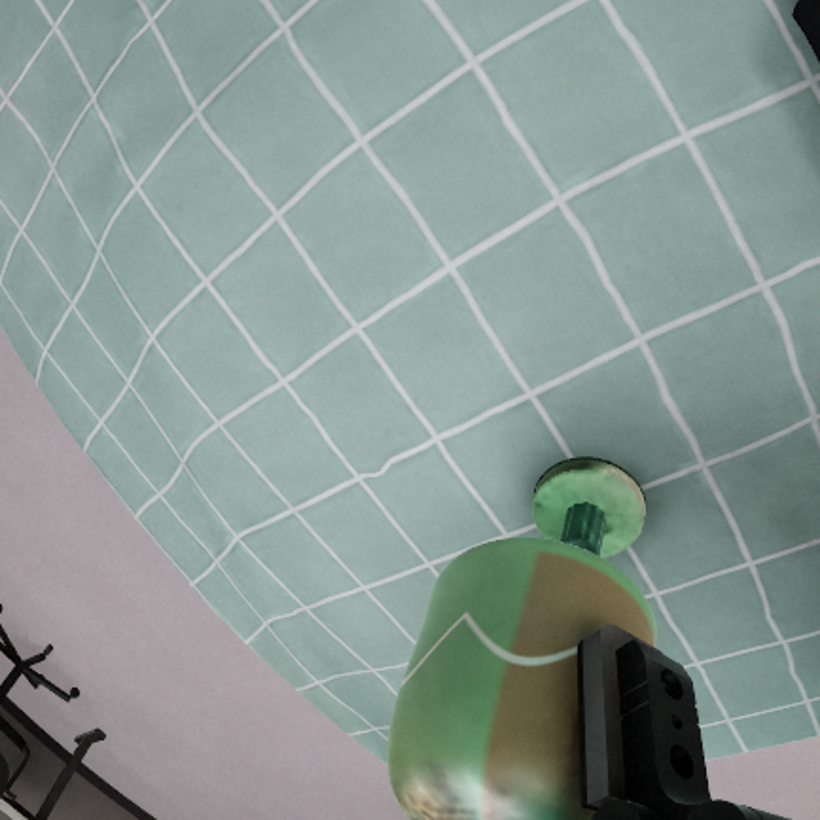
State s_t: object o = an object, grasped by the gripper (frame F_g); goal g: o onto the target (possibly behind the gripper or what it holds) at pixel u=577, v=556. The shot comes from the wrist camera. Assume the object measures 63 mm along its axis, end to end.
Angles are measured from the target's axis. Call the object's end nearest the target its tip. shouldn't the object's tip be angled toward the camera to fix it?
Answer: yes
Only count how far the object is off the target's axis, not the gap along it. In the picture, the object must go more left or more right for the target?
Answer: More right
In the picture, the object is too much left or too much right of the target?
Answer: Too much left
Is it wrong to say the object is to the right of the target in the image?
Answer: Yes
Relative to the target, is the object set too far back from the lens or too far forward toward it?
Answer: Too far forward toward the lens, 3 mm.
